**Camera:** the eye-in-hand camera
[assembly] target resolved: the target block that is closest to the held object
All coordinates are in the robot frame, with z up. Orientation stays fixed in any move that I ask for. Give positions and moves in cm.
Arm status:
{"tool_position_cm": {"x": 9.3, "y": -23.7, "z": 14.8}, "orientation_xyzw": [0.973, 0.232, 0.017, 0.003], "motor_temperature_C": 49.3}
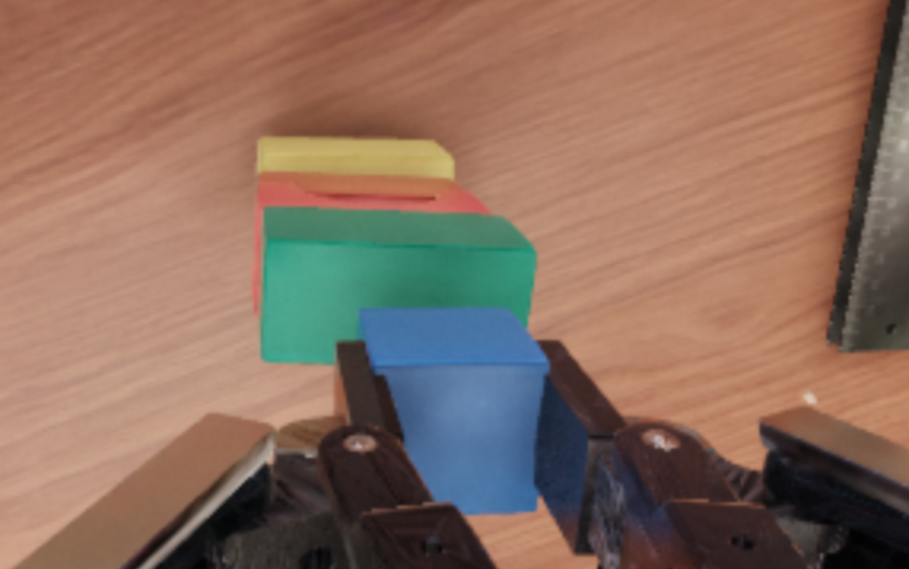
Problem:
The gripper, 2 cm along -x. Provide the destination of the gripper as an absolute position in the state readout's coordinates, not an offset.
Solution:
{"x": 7.3, "y": -23.7, "z": 14.8}
